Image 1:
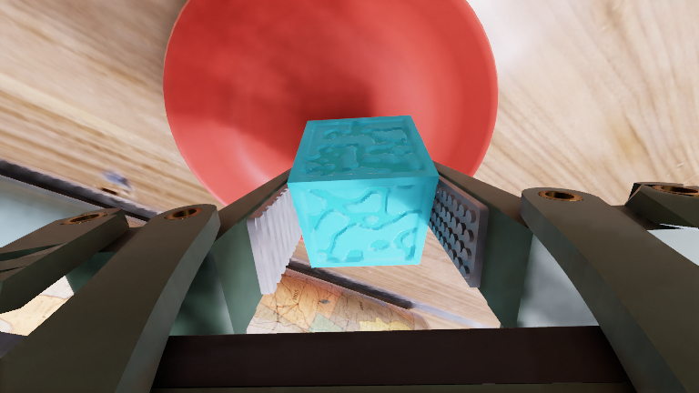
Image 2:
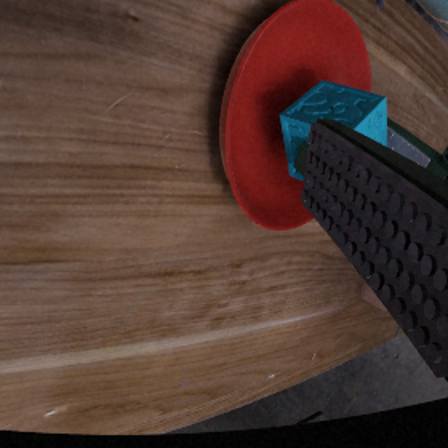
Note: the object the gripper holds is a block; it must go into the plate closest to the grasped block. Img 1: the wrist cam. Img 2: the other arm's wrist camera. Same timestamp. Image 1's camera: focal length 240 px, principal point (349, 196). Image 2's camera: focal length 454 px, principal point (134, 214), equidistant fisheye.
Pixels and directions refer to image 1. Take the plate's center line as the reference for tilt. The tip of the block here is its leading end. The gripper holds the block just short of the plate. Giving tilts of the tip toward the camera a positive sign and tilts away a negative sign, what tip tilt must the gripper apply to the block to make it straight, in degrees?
+2.7°
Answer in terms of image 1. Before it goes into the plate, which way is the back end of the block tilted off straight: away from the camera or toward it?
The back end is tilted 2.7° toward the camera.
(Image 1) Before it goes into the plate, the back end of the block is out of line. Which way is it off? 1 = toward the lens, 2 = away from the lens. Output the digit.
1
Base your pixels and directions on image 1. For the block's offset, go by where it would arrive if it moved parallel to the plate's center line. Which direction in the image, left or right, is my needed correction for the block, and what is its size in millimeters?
Left, 14.0 mm
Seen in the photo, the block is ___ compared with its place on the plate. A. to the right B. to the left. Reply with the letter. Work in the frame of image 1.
A
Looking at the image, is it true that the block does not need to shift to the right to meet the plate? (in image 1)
Yes
